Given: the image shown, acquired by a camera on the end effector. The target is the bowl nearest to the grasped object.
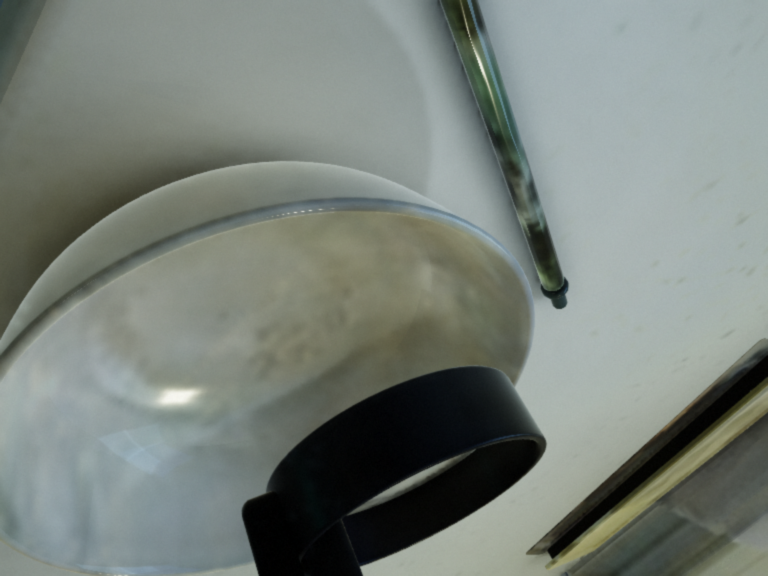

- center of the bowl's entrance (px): (285, 428)
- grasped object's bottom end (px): (391, 440)
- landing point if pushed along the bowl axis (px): (330, 319)
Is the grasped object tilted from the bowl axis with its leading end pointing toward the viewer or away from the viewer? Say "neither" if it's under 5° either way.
toward
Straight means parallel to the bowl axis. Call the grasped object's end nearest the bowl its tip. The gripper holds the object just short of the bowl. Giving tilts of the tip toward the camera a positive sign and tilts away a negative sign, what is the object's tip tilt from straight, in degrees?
+11°
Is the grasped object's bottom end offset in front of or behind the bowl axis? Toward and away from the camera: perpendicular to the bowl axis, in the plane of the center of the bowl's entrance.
in front
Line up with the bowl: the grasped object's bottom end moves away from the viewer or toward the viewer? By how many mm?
away, 32.1 mm
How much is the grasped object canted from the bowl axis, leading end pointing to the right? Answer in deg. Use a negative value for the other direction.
0
